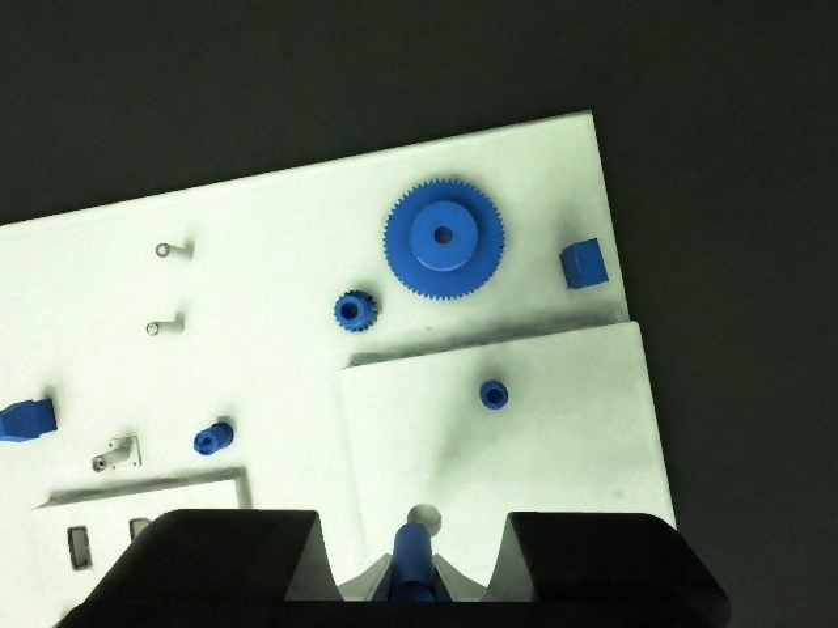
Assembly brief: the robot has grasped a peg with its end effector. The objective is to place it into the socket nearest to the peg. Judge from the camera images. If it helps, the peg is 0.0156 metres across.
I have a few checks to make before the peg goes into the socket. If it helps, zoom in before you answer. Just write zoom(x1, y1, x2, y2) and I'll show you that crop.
zoom(250, 378, 500, 628)
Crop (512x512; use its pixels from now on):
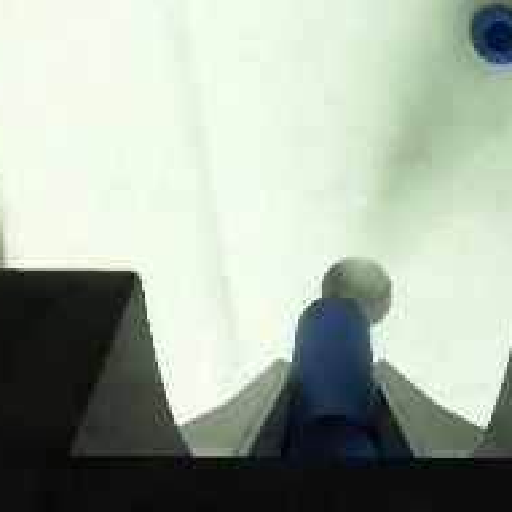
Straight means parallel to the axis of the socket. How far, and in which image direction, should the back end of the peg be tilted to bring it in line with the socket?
3° to the left
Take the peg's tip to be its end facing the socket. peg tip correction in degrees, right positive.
3
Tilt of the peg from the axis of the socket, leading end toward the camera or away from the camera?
Away
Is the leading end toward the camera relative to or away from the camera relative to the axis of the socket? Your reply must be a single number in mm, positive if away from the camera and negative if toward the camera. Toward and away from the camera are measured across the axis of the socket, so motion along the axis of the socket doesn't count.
-4.9
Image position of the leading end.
(332, 335)
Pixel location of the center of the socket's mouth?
(356, 293)
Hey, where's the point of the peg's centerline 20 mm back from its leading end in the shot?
(332, 380)
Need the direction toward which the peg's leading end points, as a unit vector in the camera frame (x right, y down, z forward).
[-0.01, 0.17, 0.99]
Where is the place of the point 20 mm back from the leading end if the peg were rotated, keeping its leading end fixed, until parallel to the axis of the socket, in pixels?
(323, 398)
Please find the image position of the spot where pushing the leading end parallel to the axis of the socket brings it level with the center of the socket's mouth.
(341, 270)
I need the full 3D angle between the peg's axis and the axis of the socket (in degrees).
10°
